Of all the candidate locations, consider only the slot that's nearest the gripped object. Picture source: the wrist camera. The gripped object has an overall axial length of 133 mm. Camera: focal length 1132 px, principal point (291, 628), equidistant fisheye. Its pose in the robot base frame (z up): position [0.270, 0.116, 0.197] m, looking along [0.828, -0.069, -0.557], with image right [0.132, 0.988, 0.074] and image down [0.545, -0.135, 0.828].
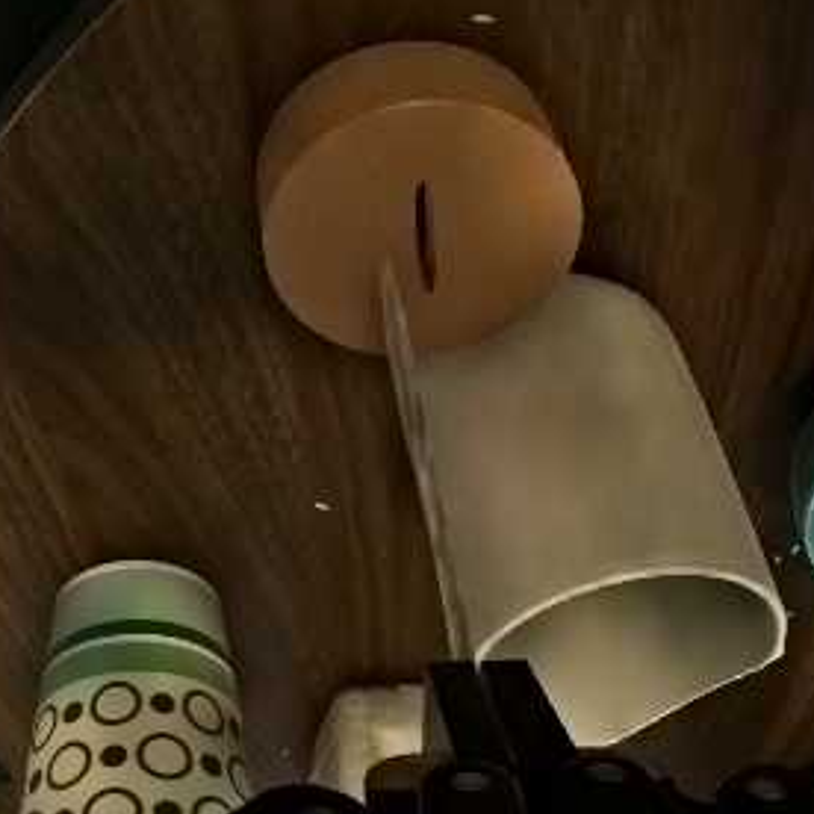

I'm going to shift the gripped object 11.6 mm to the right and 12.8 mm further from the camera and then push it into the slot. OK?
Not yet. That move goes the wrong way. Tilt the gripped object's tail end 9.8 degrees further from the camera, pivoting on its leading end. Shift the gripped object 11.6 mm to the right and 12.8 mm nearer to the camera. Then guide it straight in.
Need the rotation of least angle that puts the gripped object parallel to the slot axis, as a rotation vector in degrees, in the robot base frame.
[0, 10, 0]
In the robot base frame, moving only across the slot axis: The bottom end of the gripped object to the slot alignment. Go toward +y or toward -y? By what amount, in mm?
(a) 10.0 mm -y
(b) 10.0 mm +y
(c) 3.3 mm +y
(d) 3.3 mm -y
b
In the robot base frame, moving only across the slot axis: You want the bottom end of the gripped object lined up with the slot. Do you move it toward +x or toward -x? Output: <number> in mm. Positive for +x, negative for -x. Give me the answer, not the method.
-14.1
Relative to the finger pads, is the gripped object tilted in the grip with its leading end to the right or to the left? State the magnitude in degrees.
left, 1.8 degrees
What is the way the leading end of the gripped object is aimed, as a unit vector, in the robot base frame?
[0.17, 0.00, -0.99]
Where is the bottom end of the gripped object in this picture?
(390, 316)
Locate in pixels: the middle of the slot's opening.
(425, 240)
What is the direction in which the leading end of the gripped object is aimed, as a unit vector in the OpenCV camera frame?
[-0.05, -0.72, 0.69]
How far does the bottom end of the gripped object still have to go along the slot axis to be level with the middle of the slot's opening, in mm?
8.2 mm
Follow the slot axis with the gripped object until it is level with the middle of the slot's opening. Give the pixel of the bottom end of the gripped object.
(385, 293)
